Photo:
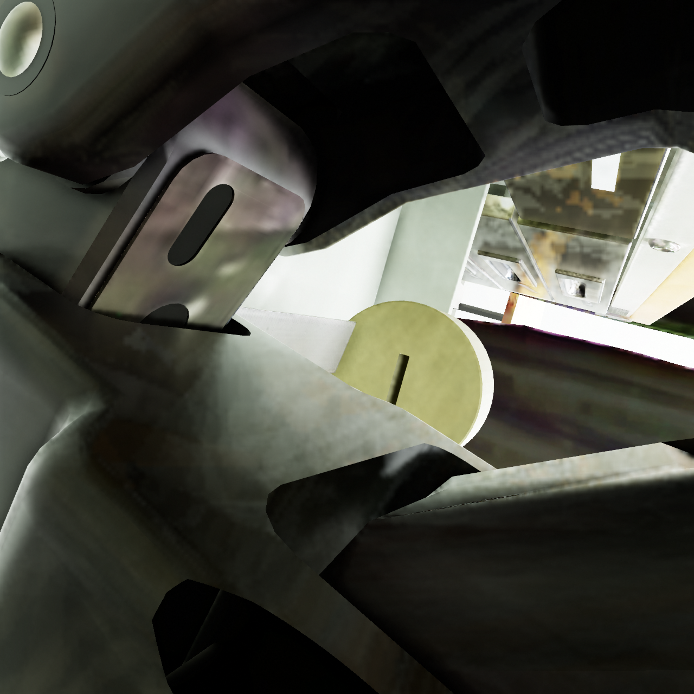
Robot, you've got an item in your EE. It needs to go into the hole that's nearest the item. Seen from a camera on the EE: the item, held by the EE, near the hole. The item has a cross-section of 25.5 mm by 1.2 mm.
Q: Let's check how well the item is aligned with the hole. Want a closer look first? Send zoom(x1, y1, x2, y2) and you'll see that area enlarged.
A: zoom(270, 250, 520, 500)
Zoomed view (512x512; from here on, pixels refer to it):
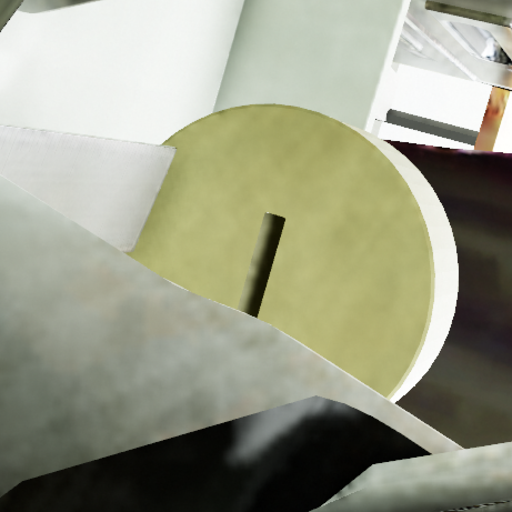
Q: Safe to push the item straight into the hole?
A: Not yet. Swing the item's tail end 2 degrees toward the top of the picture and 4 degrees to the far side, pivoting on its leading end. Twist it 8 degrees counterclockwise, as seen from its tail end. Shift the item 18 mm toward the bottom of the picture and 20 mm to the near side. Then push it straight in.
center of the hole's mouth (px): [257, 276]
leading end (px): [153, 199]
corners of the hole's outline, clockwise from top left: [265, 211], [286, 218], [250, 342], [229, 334]
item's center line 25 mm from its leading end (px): [110, 199]
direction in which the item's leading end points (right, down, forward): [0.34, 0.00, 0.94]
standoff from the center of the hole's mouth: 14 mm
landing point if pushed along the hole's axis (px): [177, 201]
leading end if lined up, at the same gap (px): [236, 279]
